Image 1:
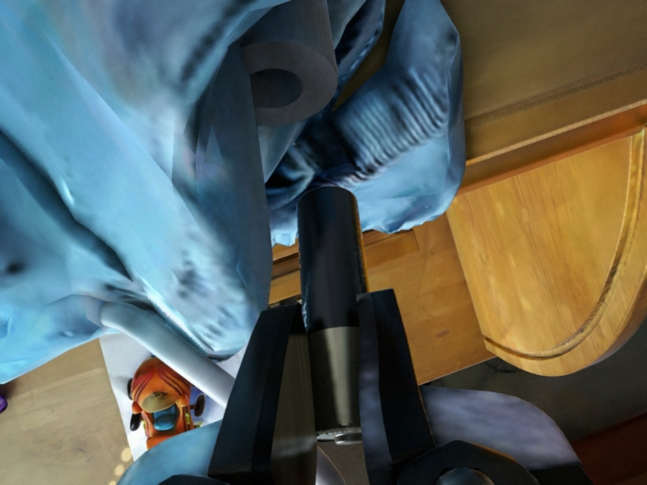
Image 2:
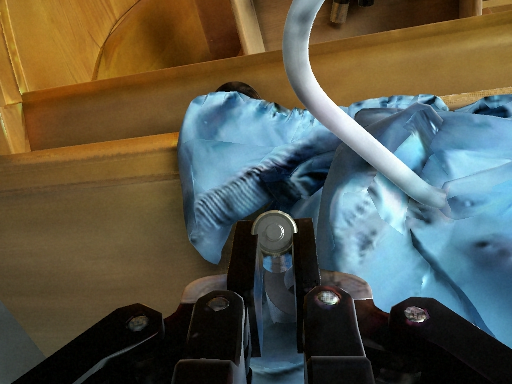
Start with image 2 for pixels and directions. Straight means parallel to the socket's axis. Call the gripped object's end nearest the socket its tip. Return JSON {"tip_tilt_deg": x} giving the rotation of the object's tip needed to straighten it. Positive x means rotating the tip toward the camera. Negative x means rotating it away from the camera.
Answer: {"tip_tilt_deg": 14}

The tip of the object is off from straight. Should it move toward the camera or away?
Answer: toward

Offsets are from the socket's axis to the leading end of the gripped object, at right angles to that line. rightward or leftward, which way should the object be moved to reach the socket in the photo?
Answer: rightward

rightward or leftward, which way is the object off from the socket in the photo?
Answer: leftward

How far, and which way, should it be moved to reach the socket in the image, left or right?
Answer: 10.0 mm right

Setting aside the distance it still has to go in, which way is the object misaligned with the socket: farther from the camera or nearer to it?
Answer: Nearer
